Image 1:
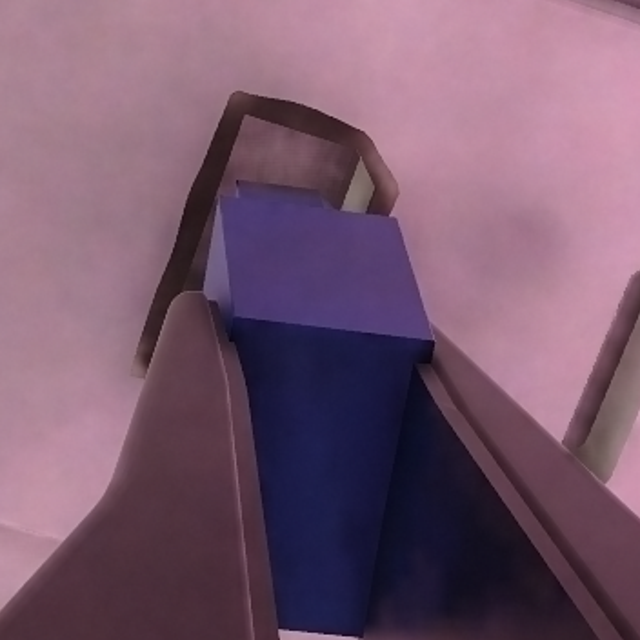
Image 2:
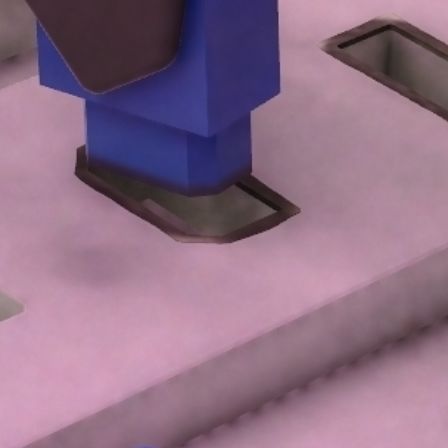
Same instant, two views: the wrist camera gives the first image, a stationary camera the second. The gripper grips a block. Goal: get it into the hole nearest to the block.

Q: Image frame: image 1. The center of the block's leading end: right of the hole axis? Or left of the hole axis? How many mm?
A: Left, 1 mm
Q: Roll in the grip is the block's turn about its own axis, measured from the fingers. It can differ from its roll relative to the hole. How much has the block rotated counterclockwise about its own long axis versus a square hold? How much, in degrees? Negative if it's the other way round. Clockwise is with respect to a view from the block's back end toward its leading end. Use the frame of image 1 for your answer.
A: -1
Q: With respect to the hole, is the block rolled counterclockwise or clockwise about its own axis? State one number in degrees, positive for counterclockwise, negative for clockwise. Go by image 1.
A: 11
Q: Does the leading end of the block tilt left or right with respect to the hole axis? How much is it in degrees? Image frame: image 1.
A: Right, 3°
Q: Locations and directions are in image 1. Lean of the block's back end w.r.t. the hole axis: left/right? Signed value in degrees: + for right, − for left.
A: -3
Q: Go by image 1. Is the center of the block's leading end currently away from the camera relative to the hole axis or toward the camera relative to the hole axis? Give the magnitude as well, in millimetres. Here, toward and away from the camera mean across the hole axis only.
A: Away, 2 mm
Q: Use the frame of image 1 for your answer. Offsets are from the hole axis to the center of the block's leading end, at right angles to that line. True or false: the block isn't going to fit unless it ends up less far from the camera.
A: True
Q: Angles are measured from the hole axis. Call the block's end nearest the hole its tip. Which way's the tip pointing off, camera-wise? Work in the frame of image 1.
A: Toward the camera.
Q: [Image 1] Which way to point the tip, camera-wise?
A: Away from the camera.
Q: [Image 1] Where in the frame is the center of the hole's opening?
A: (271, 261)
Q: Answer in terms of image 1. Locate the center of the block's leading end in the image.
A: (272, 292)
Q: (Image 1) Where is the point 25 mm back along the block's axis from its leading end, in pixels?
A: (303, 474)
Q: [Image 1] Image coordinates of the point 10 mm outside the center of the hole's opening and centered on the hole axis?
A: (285, 308)
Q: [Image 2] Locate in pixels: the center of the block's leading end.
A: (162, 166)
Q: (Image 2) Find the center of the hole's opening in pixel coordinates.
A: (177, 185)
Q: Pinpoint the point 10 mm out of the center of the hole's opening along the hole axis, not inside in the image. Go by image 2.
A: (183, 98)
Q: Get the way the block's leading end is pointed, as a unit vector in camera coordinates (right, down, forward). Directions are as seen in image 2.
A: [0.02, 0.89, 0.46]
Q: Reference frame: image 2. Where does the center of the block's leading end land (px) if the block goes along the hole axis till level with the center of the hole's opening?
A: (161, 179)
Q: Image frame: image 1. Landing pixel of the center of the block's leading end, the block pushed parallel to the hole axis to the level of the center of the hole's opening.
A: (270, 285)
